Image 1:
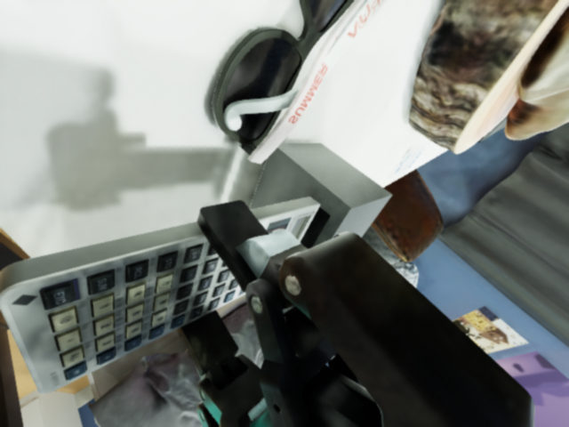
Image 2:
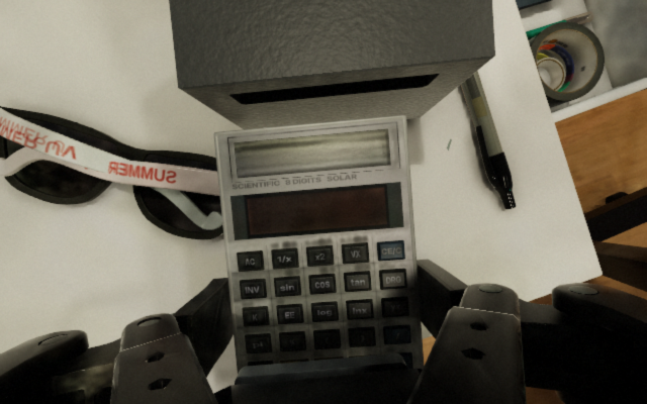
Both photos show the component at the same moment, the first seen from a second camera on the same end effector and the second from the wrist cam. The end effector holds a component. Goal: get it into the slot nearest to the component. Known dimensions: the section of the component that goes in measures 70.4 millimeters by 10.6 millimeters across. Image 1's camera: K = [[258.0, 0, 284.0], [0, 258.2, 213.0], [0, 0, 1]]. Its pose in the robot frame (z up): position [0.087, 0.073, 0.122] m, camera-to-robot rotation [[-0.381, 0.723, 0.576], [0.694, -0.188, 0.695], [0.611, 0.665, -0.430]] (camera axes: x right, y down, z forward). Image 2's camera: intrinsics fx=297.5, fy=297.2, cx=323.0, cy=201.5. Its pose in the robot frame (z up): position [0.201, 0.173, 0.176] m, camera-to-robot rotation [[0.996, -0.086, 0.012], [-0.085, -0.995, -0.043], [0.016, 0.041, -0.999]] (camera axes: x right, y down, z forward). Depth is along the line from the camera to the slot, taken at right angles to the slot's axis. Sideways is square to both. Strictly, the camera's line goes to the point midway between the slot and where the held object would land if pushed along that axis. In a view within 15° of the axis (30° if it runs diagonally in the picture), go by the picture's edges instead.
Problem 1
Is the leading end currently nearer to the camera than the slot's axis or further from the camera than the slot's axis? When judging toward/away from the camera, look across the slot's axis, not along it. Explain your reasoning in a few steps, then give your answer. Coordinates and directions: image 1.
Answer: Image 1: leading end at (294, 239), slot at (302, 247)
Image 2: leading end at (309, 126), slot at (332, 90)
Let g be the gap along the axis, d the offset away from image 1's camera, and s the offset downward in image 1
s ≈ -7.2 mm
In image 1 it looks 2.9 mm out along the axis: 0.7 g + 0.71 d + 0.02 s = 2.9
In image 2 it looks -9.8 mm across the axis (right is positive): 0.86 d + 0.51 s = -9.8
Solving: g = 11.6 mm, d = -7.1 mm
So: nearer

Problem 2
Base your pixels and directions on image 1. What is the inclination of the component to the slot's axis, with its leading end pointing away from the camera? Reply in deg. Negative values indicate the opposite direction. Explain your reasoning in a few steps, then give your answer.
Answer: If it were straight, the component would be seen about 46° from end-on
It's seen about 46° from end-on
Its back end leans 46 - 46 = 0°
So: 0

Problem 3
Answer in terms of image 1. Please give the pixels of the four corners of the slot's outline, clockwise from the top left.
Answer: (316, 203), (330, 215), (289, 284), (279, 272)

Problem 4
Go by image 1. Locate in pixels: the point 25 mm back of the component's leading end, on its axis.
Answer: (267, 250)

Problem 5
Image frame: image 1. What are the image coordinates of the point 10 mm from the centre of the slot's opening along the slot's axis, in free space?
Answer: (293, 251)

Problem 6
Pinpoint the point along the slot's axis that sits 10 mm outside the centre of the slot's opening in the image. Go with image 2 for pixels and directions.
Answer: (335, 117)

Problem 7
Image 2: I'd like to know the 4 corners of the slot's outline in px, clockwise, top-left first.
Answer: (228, 94), (440, 73), (427, 86), (240, 105)

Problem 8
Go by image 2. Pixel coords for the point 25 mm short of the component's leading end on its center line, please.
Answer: (315, 192)

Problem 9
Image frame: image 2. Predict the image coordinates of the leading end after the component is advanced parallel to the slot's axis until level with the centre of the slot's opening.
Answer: (307, 95)

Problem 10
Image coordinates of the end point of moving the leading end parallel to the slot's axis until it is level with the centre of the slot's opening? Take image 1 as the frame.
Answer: (304, 235)
